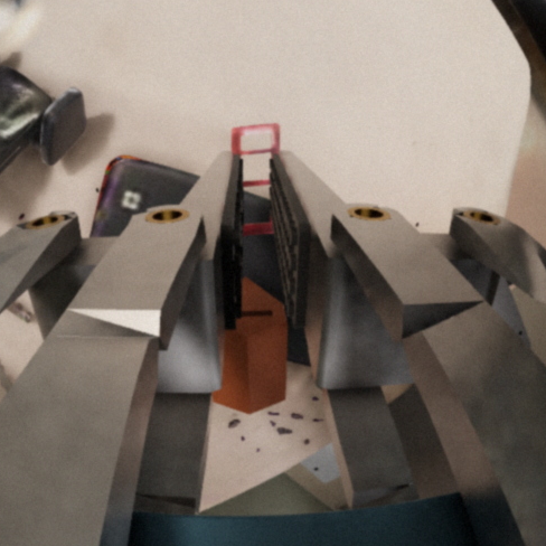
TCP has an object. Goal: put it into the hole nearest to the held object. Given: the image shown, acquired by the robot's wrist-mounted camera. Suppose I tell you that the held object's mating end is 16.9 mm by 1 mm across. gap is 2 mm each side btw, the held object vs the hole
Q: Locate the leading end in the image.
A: [255, 234]

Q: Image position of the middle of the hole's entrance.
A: [246, 313]

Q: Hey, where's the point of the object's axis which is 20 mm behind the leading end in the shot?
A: [253, 180]

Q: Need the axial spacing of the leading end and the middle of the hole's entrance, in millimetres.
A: 34.0

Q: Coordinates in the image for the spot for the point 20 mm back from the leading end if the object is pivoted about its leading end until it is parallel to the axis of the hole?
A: [254, 179]

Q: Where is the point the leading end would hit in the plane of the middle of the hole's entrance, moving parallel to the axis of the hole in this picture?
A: [256, 320]

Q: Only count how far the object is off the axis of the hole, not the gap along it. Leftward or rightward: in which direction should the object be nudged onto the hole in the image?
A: Leftward

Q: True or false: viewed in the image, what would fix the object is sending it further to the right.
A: False

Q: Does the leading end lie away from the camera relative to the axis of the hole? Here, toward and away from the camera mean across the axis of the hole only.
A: no

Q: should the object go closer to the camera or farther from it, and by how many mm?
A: farther from the camera, 5.9 mm

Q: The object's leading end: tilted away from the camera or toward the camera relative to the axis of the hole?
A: away

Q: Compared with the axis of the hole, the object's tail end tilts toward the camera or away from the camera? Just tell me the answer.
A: toward

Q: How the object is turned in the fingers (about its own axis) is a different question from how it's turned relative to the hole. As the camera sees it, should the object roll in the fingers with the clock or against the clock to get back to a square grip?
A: with the clock
